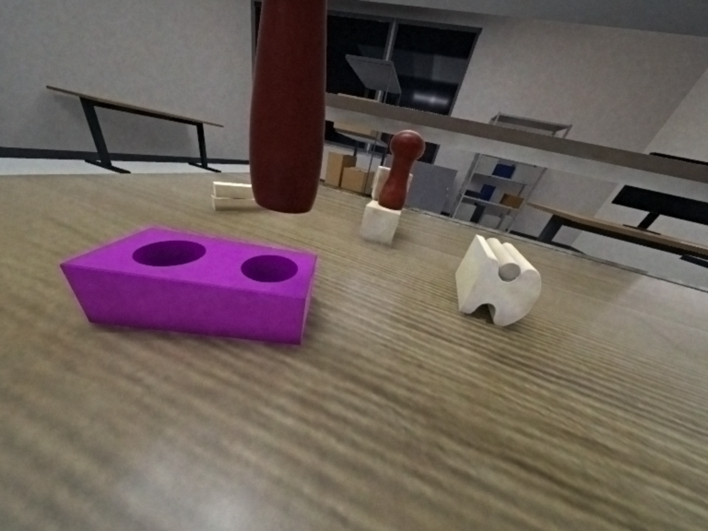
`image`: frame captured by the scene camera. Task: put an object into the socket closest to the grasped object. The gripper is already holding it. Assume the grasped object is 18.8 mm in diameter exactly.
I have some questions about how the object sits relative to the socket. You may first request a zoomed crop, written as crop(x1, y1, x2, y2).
crop(130, 0, 550, 420)
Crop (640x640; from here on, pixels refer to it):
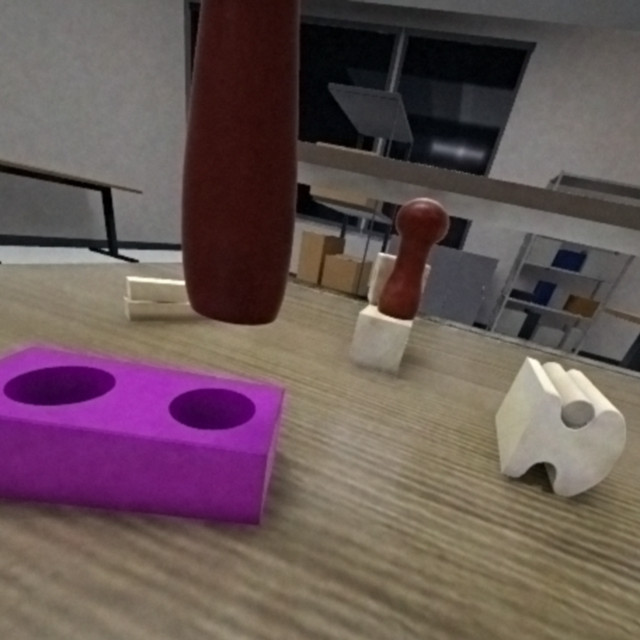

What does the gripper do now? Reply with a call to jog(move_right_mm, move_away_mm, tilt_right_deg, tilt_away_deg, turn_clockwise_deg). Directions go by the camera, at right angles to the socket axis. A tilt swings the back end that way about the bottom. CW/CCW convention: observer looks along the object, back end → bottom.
jog(-3.6, 3.8, -1, 1, 0)

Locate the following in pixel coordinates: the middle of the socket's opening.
(214, 407)

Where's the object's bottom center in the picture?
(235, 312)

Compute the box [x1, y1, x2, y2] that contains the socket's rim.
[168, 388, 255, 430]

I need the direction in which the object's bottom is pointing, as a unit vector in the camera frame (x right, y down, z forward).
[-0.22, 0.85, 0.48]

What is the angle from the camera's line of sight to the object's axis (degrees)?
74 degrees

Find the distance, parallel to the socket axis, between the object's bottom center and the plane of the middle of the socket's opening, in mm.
24 mm

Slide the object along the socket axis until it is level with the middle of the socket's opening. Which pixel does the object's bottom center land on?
(230, 415)
